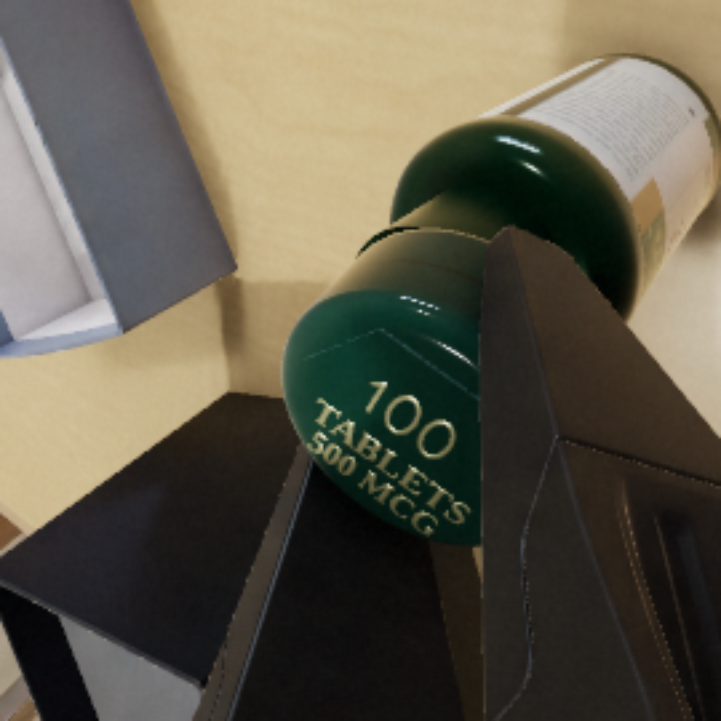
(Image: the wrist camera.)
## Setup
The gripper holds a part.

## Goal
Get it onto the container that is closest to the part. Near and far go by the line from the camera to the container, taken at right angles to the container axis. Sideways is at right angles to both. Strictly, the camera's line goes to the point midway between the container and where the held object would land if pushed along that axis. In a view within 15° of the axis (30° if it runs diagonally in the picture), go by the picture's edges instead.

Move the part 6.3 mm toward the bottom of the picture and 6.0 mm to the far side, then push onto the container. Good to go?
Not yet. That move goes the wrong way. Tilt the part's back end 11° toward the top of the picture, pivoting on its leading end. Move the part 6.3 mm toward the top of the picture and 6.0 mm to the far side. Then guide it straight on.
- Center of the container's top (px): (426, 318)
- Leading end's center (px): (460, 344)
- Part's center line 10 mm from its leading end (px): (433, 392)
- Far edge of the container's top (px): (378, 364)
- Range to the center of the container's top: 11.6 cm
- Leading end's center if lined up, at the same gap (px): (411, 331)
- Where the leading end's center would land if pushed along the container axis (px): (474, 330)
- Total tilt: 11°
